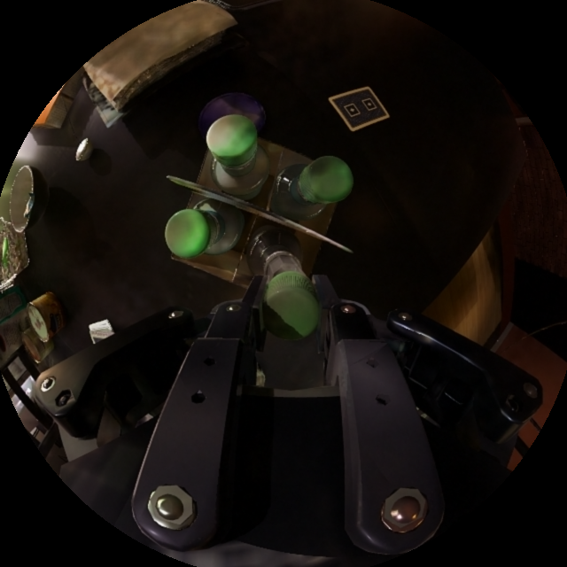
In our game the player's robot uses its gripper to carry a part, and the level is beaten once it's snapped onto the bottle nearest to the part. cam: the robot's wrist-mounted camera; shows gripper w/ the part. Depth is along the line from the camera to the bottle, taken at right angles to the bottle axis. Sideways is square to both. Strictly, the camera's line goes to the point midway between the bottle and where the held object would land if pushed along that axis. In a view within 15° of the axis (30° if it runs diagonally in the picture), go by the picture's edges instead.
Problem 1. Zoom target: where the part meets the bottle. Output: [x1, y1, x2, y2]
[240, 240, 340, 340]
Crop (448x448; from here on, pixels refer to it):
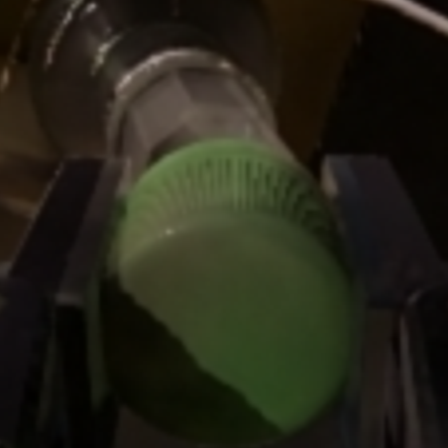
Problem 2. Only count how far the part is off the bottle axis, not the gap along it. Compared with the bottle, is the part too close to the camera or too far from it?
Too far
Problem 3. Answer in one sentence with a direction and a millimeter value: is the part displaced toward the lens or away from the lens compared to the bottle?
It is displaced 4 mm away from the lens.
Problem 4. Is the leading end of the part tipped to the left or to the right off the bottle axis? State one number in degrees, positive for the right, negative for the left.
9
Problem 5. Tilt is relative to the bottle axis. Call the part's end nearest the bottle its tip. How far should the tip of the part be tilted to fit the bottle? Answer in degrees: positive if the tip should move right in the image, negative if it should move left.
-9°
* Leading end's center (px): (227, 244)
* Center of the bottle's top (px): (214, 183)
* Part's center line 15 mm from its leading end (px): (228, 304)
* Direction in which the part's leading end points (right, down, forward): [0.03, -0.34, 0.94]
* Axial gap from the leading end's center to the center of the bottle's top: 9 mm
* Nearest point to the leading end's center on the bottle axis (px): (226, 208)
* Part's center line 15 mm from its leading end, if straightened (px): (254, 301)
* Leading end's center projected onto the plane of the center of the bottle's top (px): (215, 217)
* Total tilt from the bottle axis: 10 deg
